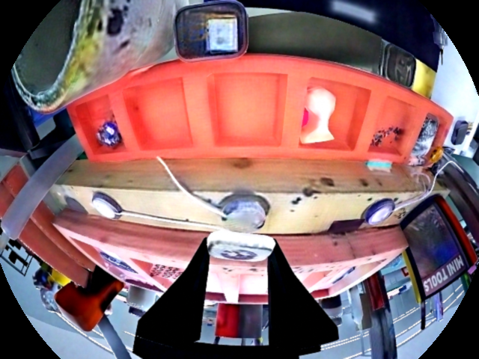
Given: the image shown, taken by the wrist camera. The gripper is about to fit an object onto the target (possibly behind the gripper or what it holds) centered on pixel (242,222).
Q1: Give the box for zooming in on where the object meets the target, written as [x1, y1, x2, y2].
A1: [200, 170, 300, 270]
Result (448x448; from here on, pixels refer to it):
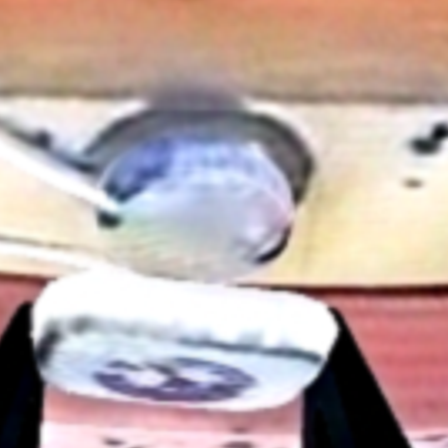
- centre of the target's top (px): [192, 237]
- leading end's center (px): [178, 319]
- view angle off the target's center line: 55°
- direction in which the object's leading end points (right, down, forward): [0.05, -0.75, 0.66]
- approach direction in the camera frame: [0.04, -0.65, 0.76]
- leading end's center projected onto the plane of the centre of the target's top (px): [182, 235]
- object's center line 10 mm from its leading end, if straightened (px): [176, 374]

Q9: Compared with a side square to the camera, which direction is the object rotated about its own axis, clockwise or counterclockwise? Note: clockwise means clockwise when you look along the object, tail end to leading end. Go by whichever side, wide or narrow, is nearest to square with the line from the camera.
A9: clockwise

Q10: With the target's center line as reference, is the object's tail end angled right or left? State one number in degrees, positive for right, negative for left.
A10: -1

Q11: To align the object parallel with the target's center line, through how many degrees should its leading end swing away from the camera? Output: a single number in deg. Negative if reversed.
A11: 8

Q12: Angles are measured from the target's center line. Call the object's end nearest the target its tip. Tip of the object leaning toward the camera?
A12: Yes

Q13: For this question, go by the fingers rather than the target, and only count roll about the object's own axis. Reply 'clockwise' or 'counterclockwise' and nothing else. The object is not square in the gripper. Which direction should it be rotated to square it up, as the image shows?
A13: counterclockwise

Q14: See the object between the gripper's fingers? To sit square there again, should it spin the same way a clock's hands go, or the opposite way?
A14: It should spin the opposite way to a clock's hands, by 8°.
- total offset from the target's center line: 1.8 mm
